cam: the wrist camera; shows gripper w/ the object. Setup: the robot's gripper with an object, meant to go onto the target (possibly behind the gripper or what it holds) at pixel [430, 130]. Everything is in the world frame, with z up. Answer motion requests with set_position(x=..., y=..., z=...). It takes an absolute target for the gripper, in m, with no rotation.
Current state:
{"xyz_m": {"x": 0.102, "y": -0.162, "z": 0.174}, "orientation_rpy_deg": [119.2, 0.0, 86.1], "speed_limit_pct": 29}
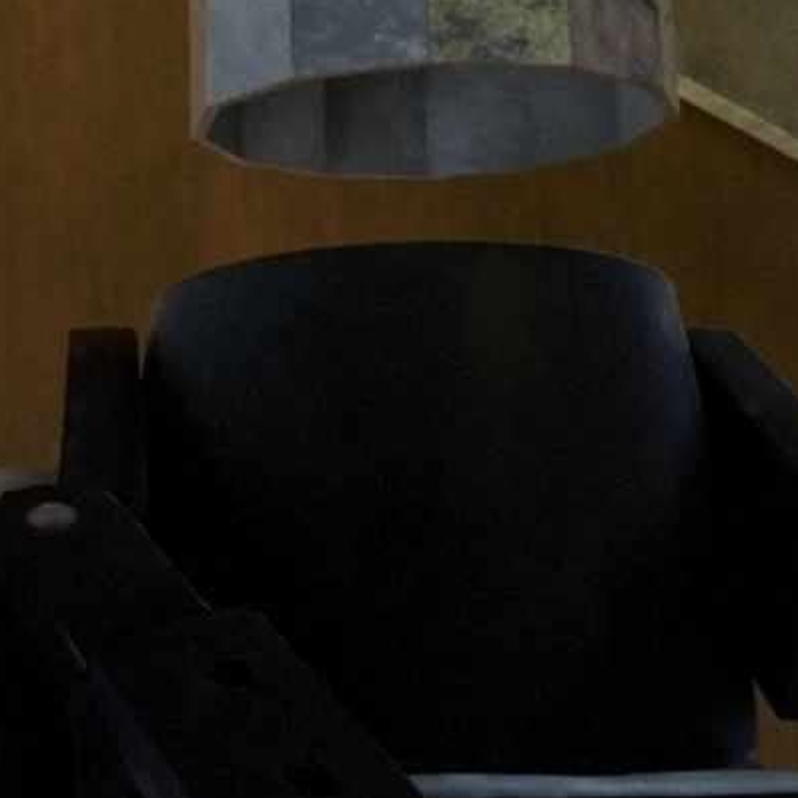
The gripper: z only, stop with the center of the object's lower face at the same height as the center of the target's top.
set_position(x=0.102, y=-0.162, z=0.156)
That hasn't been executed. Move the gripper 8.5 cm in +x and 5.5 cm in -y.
set_position(x=0.187, y=-0.217, z=0.174)
